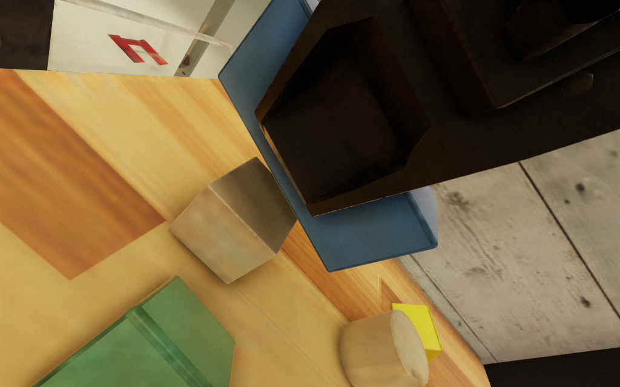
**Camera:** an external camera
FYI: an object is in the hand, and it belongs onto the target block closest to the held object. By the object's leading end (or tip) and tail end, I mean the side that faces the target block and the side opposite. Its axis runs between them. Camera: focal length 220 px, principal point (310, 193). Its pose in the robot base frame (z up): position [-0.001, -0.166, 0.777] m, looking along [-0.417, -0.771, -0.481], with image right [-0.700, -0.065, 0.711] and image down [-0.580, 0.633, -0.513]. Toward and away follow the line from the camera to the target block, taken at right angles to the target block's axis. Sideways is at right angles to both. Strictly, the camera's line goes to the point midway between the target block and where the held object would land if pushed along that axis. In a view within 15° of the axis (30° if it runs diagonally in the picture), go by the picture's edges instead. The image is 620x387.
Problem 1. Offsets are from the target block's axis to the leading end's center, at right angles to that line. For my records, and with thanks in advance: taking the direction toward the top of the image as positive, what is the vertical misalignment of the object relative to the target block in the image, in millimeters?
+1.1 mm
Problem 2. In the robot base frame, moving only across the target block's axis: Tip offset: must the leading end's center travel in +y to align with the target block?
Yes
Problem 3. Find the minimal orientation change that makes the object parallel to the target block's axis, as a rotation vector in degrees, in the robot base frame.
[8, 3, 0]
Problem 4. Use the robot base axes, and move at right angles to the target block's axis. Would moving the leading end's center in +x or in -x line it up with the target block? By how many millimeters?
0.7 mm -x
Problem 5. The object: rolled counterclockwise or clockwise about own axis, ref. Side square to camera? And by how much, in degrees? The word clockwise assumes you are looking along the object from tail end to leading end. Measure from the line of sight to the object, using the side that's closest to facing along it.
7 deg clockwise
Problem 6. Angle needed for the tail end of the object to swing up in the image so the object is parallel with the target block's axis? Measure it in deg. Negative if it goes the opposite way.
6
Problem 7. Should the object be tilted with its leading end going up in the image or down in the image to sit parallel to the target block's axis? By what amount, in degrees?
6 deg down
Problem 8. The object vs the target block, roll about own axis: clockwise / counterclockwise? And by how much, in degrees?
13 deg clockwise
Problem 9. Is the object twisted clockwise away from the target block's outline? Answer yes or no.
Yes
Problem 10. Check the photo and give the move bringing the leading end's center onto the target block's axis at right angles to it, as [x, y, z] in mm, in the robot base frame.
[-0.7, 1.5, 0.0]
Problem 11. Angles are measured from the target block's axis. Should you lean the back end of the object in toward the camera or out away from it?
away
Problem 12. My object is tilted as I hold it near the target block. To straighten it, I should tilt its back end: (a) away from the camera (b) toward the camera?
a
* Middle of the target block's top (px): (265, 199)
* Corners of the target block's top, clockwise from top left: (205, 183), (256, 154), (305, 209), (277, 257)
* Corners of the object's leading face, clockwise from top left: (214, 75), (279, 87), (358, 229), (327, 275)
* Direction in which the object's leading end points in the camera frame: [-0.73, 0.39, 0.56]
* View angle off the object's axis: 57 deg
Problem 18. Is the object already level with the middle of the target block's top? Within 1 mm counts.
No
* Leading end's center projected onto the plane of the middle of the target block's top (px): (264, 195)
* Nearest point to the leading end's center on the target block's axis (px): (300, 170)
